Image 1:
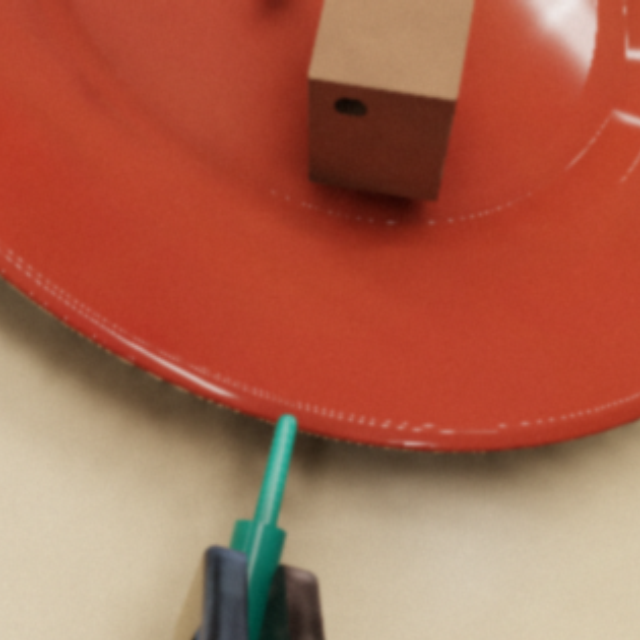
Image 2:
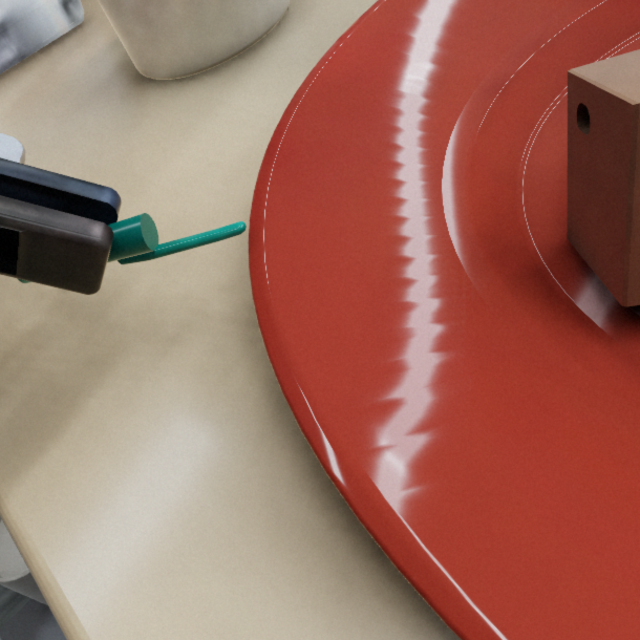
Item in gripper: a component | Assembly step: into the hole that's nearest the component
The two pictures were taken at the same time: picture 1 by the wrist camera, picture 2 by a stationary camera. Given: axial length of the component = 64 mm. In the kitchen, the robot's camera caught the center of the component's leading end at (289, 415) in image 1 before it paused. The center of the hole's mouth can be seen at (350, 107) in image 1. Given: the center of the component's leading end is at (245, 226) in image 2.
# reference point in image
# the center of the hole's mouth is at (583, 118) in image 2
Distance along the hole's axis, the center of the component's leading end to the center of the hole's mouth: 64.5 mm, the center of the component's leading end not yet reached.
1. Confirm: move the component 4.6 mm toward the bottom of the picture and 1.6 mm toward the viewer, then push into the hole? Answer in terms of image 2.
No. That move goes the wrong way. Tilt the component's rear end 2 degrees toward the viewer, pivoting on its leading end. Move the component 4.6 mm toward the top of the picture and 1.6 mm toward the viewer. Then push it straight in.
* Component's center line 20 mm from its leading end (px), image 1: (265, 519)
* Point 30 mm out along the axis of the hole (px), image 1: (323, 239)
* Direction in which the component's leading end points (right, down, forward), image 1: [0.21, -0.94, 0.26]
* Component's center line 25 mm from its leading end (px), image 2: (150, 252)
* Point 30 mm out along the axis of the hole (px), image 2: (403, 164)
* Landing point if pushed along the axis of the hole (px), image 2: (582, 144)
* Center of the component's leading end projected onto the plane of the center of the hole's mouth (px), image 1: (349, 122)
